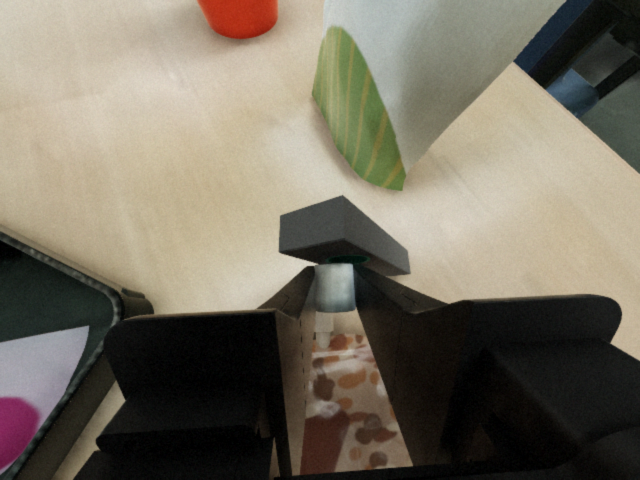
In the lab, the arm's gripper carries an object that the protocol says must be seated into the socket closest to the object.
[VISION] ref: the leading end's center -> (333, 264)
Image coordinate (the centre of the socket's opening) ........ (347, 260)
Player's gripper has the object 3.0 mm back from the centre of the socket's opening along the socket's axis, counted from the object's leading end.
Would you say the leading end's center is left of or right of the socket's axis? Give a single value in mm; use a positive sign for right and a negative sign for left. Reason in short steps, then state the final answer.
Leading end at (333, 264), socket at (347, 260)
Gap along the axis ≈ 3.0 mm
Pushed straight in, it lands at (333, 258)
Its miss has a component of 14.4 px left
Scale that way ≈ 2.0 px/mm
Offset = 14.4 / 2.0 = 7.2 mm
Answer: -7.2
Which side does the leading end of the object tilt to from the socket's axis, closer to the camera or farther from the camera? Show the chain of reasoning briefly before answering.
If it were straight, the object would be seen about 79° from end-on
It's seen about 84° from end-on
Its rear end leans 84 - 79 = 5° farther from the camera, so its leading end points closer to the camera
Answer: closer
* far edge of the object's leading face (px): (333, 266)
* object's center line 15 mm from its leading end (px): (334, 296)
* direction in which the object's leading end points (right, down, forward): [-0.03, -0.98, 0.21]
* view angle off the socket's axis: 78°
